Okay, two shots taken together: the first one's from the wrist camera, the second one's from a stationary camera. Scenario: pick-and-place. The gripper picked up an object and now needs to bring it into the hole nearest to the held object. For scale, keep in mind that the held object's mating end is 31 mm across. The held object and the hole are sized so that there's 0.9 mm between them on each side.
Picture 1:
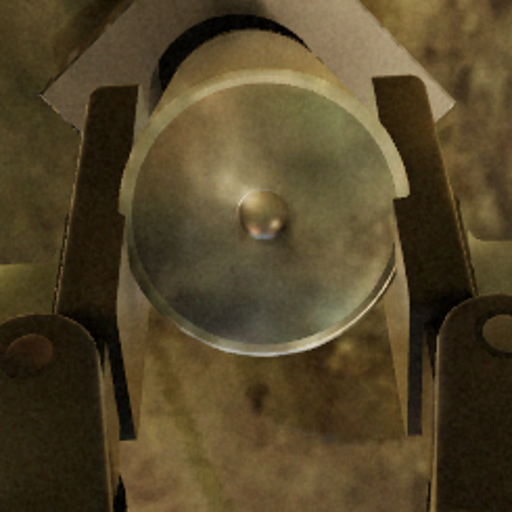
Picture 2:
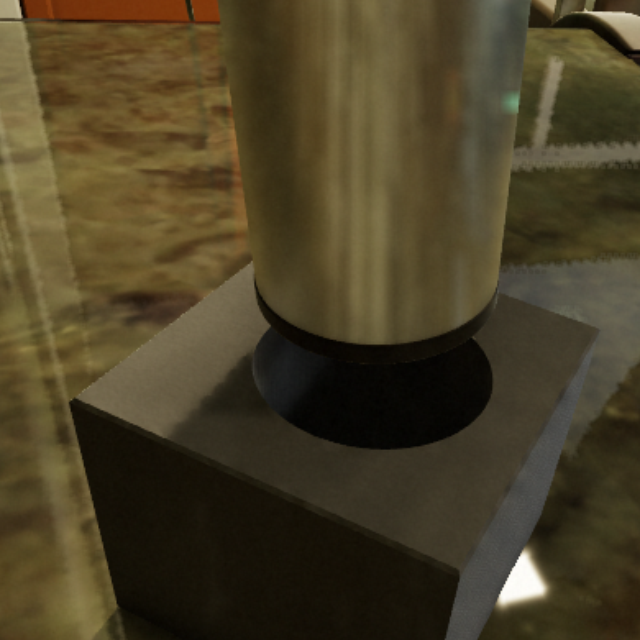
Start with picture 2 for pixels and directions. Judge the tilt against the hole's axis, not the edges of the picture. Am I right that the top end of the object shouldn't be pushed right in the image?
No
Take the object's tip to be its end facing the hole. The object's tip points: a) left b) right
b
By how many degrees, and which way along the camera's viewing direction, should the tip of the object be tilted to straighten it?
3° toward the camera
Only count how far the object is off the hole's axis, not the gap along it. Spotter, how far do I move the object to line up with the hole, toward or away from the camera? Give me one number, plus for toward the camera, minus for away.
+2 mm
